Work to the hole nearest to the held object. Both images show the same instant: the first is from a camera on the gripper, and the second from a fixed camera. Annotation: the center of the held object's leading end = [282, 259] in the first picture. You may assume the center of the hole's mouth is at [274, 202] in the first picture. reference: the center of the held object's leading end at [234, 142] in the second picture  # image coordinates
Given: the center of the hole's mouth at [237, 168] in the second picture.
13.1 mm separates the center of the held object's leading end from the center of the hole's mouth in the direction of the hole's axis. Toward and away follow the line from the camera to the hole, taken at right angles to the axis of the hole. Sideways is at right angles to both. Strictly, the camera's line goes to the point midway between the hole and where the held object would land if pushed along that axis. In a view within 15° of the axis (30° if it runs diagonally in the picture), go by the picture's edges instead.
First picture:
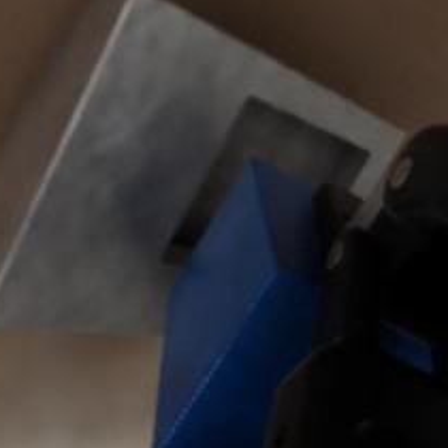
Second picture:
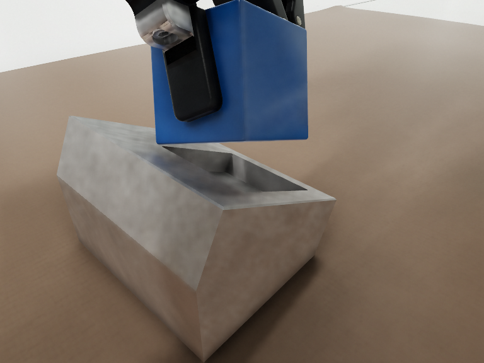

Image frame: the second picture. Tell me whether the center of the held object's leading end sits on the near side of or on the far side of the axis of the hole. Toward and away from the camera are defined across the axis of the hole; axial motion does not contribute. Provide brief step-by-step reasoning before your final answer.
The second picture: leading end at [234, 142], hole at [237, 168]
The first picture: leading end at [282, 259], hole at [274, 202]
Let g be the gap along the axis, d the offset away from the second picture's camera, and s the offset to the right in the second picture
s ≈ -5.2 mm
In the second picture it looks 10.7 mm out along the axis: 0.98 g + 0.2 d = 10.7
In the first picture it looks 13.3 mm out along the axis: 0.69 g - 0.62 d + 0.38 s = 13.3
Solving: g = 13.0 mm, d = -10.2 mm
Answer: near side
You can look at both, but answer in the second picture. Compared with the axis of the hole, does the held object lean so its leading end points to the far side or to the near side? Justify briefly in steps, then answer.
If it were straight, the held object would be seen about 82° from end-on
It's seen about 90° from end-on
Its rear end leans 90 - 82 = 8° to the far side, so its leading end points to the near side
Answer: near side
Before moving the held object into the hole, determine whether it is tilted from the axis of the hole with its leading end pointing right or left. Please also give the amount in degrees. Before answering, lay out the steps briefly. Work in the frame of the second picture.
Leading end at [234, 142]
30 mm back along its center line: [231, 73]
If it were straight, that would be at [255, 75]
The difference has a component of 24.1 px left
At about 2.32 px/mm, that's 24.1 / 2.32 = 10.4 mm
Its rear end leans asin(10.4 / 30) = 20° that way, so its leading end points right
Answer: right, 20°
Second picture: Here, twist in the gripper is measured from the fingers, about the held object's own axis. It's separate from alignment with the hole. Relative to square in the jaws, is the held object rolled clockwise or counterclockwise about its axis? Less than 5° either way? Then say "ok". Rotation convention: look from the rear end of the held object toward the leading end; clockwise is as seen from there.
ok
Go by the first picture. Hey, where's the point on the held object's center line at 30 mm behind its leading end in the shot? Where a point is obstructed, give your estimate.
[302, 335]
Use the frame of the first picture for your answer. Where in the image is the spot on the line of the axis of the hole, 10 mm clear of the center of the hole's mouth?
[291, 220]
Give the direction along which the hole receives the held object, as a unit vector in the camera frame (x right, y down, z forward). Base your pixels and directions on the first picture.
[-0.49, -0.41, 0.77]
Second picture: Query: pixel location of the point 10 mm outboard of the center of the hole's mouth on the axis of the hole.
[243, 149]
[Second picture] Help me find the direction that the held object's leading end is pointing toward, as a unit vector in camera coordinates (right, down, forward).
[0.03, 0.99, 0.10]
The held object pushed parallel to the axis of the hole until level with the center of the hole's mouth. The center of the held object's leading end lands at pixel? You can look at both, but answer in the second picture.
[225, 169]
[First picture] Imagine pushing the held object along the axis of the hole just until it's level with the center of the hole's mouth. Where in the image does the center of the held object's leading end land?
[261, 234]
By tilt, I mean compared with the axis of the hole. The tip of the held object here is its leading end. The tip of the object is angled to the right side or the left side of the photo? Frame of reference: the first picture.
It is angled to the right side.
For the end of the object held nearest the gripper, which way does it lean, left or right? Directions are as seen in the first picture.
left
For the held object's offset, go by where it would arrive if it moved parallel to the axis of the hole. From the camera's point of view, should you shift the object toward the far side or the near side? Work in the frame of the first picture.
The near side
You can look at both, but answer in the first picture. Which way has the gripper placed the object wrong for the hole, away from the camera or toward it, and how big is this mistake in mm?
Away from the camera, 6.3 mm.
